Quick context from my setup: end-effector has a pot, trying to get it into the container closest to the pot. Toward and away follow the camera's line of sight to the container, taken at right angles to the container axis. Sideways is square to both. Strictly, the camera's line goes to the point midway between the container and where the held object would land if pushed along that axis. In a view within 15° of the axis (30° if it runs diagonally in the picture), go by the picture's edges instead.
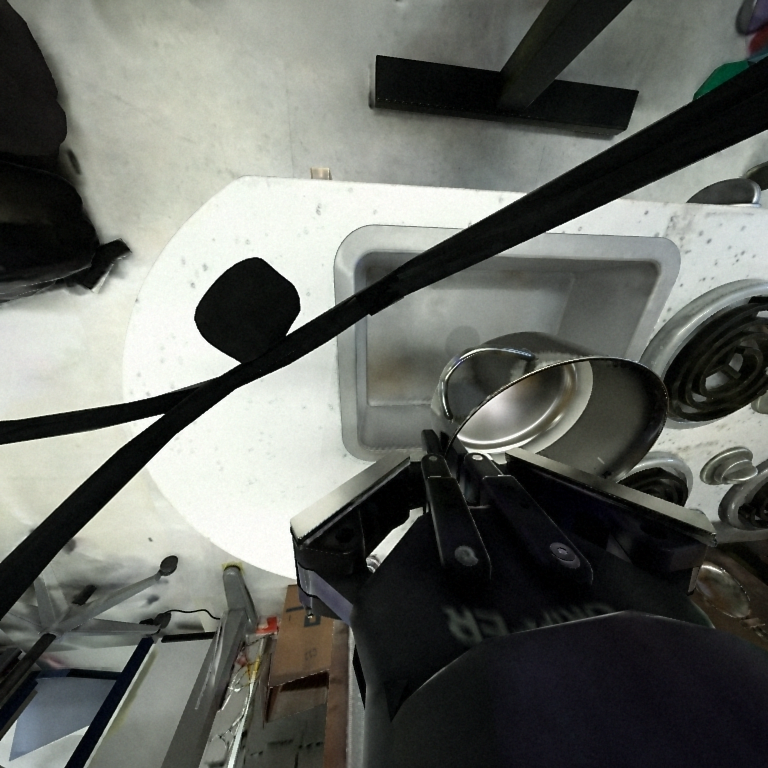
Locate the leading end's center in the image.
[500, 398]

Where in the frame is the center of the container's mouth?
[495, 366]

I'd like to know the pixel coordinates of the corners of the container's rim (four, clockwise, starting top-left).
[352, 250], [666, 261], [588, 441], [357, 450]

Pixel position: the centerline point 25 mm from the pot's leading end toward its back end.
[517, 417]

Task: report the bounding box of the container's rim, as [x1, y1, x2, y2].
[352, 250, 666, 450]

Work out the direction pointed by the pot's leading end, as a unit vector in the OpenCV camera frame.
[-0.07, -0.51, 0.86]

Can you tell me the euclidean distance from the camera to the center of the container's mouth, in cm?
22.0 cm

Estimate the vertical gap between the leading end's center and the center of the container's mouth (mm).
12.2 mm

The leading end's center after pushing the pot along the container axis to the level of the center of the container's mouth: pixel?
[493, 391]

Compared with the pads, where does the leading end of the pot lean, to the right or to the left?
Left

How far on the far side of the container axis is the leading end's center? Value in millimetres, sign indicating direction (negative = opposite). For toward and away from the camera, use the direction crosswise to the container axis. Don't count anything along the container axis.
15.5

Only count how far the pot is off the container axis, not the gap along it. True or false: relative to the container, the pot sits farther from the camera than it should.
True
